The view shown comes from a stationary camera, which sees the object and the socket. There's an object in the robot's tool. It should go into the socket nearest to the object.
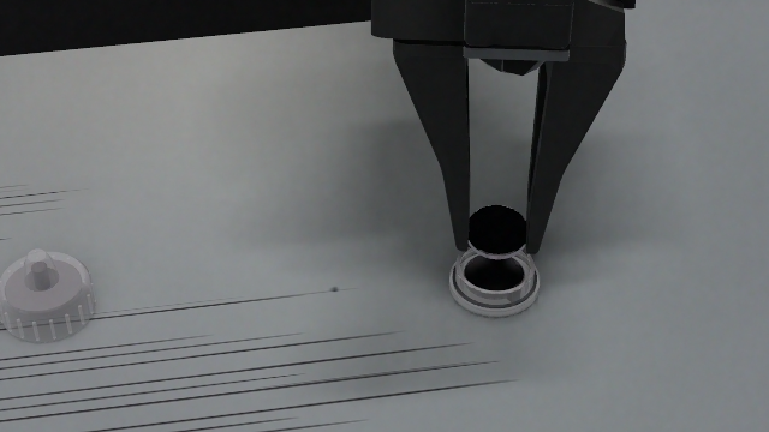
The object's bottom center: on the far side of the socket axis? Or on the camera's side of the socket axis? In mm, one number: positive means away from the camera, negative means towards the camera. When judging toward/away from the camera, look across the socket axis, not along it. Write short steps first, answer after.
Bottom at [497, 235], socket at [495, 265]
Gap along the axis ≈ 11.2 mm
Pushed straight in, it lands at [495, 260]
Its miss has a component of 5.2 px away from the camera
Scale that way ≈ 2.13 px/mm
Offset = 5.2 / 2.13 = 2.4 mm
Answer: 2.4

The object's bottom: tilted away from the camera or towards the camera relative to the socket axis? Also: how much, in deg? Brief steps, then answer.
Bottom at [497, 235]
10 mm back along its center line: [498, 216]
If it were straight, that would be at [498, 212]
The difference has a component of 4.4 px towards the camera
At about 2.12 px/mm, that's 4.4 / 2.12 = 2.1 mm
Its top leans asin(2.1 / 10) = 12° that way, so its bottom points away from the camera
Answer: away, 12 degrees

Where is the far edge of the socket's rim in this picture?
[496, 242]

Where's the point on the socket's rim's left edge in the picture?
[460, 263]

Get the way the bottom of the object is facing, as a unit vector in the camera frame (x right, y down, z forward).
[0.02, 0.59, 0.81]

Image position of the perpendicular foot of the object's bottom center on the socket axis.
[496, 240]
